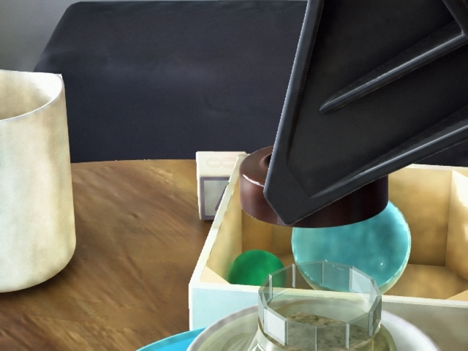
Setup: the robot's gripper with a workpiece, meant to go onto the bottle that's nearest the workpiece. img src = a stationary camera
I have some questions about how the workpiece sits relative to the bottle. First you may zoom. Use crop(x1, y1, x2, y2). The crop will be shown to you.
crop(210, 101, 460, 351)
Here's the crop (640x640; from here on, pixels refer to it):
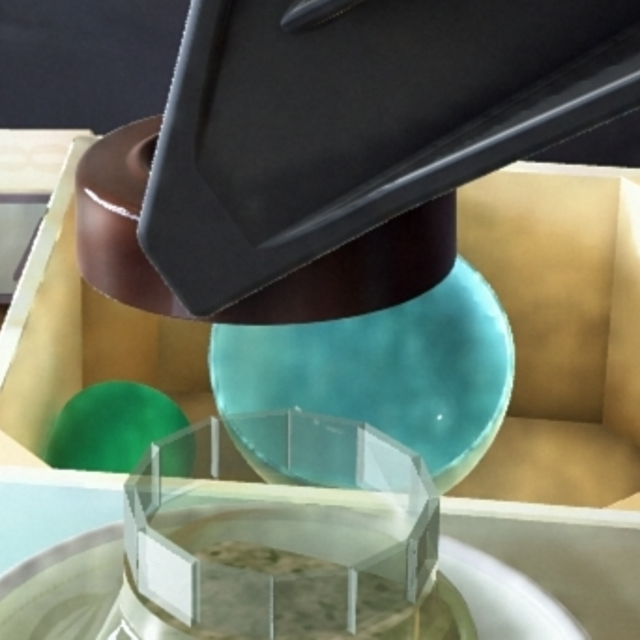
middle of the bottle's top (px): [281, 490]
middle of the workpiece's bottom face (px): [265, 255]
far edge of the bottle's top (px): [282, 408]
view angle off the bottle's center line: 57 degrees
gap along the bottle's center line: 35 mm

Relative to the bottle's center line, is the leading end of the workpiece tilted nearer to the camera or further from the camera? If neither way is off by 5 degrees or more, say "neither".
nearer

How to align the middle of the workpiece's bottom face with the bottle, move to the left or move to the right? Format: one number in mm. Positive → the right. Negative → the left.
2

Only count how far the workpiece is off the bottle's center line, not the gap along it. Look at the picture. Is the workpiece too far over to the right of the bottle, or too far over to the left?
left

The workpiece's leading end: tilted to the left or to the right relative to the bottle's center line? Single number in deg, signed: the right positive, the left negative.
1

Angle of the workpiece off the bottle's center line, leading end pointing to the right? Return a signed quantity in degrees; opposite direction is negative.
1

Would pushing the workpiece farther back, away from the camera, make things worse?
No
